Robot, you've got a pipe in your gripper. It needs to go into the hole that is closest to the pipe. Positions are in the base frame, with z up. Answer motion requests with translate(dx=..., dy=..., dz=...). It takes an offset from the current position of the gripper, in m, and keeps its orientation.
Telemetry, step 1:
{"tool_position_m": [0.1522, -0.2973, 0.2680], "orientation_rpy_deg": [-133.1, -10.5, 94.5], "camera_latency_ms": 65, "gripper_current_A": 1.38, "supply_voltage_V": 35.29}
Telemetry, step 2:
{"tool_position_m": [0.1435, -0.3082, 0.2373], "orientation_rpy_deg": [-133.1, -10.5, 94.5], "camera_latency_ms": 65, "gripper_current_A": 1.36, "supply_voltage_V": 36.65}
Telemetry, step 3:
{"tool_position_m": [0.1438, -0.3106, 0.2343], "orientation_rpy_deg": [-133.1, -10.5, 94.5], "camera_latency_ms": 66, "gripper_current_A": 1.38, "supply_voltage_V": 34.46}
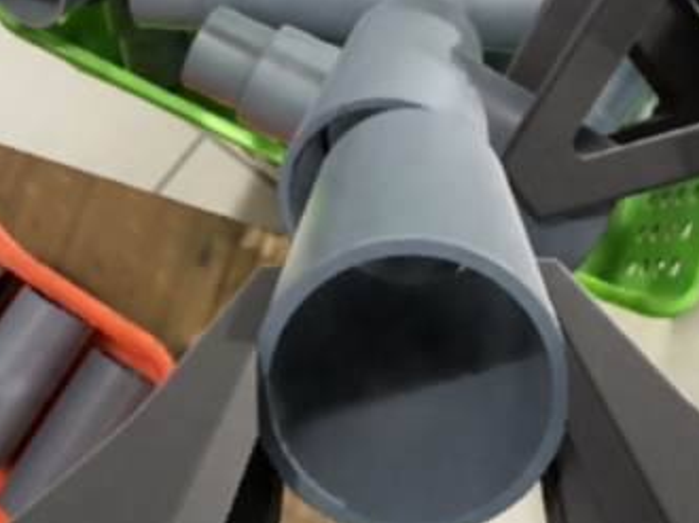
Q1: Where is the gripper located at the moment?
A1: [0.1438, -0.3106, 0.2343]
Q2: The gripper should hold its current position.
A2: translate(dx=0.0000, dy=0.0000, dz=0.0000)
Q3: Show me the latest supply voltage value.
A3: 34.46 V
